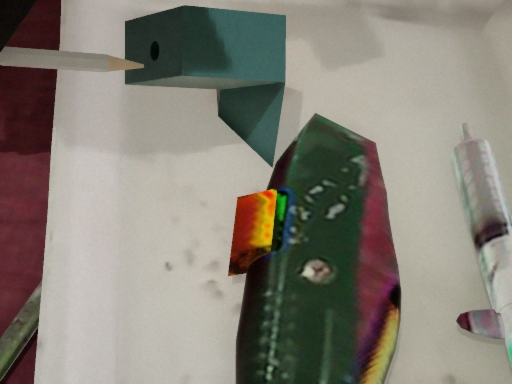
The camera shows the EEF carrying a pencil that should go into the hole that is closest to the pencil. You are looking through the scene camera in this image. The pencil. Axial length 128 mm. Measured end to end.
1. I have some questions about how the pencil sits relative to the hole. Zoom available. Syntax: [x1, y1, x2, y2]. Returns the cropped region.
[50, 0, 180, 130]
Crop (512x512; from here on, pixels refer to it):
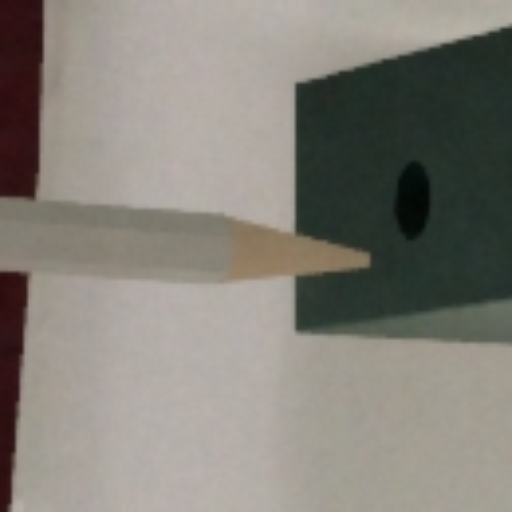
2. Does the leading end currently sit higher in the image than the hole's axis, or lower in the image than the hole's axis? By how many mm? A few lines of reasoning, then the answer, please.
Leading end at (367, 260), hole at (412, 200)
Gap along the axis ≈ 2.5 mm
Pushed straight in, it lands at (394, 262)
Its miss has a component of 62.8 px toward the bottom of the picture
Scale that way ≈ 11.49 px/mm
Offset = 62.8 / 11.49 = 5.5 mm
So: Lower, 5.5 mm
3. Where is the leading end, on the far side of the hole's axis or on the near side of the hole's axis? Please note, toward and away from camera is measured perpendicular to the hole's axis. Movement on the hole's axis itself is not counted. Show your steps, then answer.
Leading end at (367, 260), hole at (412, 200)
Gap along the axis ≈ 2.5 mm
Pushed straight in, it lands at (394, 262)
Its miss has a component of 15.2 px to the far side
Scale that way ≈ 5.05 px/mm
Offset = 15.2 / 5.05 = 3.0 mm
So: Far side
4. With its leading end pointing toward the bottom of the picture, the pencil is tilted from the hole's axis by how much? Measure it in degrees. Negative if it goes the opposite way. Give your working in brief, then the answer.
Leading end at (367, 260)
30 mm back along its center line: (43, 236)
If it were straight, that would be at (44, 239)
The difference has a component of 2.8 px toward the top of the picture
At about 11.99 px/mm, that's 2.8 / 11.99 = 0.2 mm
Its tail end leans asin(0.2 / 30) = 0° that way
So: 0
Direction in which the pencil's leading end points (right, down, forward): [0.85, 0.00, 0.52]
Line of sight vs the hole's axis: 64°
